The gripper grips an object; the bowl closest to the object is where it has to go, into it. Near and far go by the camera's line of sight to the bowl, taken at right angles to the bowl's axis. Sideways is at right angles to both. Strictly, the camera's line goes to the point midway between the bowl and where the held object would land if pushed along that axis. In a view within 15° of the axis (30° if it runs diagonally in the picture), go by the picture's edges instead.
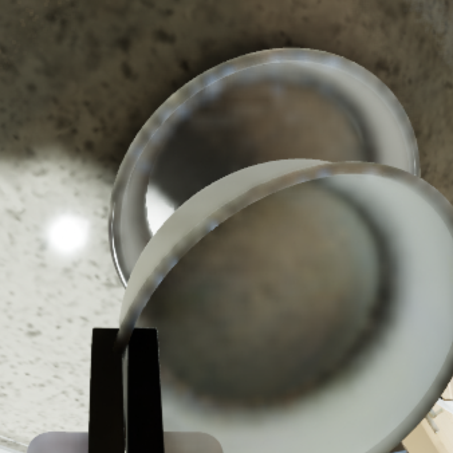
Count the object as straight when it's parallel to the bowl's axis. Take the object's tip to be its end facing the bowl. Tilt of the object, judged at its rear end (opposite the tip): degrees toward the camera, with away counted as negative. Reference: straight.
10°
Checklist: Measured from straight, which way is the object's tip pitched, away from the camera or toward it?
The tip is pitched 10° away from the camera.
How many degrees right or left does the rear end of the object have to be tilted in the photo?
7° left.
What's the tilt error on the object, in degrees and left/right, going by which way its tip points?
7° left
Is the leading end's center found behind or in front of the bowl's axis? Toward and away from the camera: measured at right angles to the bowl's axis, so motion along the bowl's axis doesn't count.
Behind
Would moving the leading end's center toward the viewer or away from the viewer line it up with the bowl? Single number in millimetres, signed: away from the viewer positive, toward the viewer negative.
-4.1
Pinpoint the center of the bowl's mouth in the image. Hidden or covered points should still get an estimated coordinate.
[283, 224]
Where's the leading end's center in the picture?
[270, 304]
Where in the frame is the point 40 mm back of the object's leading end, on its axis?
[320, 370]
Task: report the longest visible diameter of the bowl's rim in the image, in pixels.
317 px
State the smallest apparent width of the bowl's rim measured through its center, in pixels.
260 px
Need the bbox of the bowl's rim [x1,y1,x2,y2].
[118, 59, 415, 343]
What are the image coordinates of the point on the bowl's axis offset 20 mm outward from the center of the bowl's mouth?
[304, 253]
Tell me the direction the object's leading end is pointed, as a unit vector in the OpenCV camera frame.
[-0.13, -0.25, 0.96]
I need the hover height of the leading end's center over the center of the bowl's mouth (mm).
28.6 mm
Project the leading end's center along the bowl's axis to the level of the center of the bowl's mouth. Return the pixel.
[246, 258]
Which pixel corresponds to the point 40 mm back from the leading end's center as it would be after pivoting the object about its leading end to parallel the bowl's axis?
[314, 393]
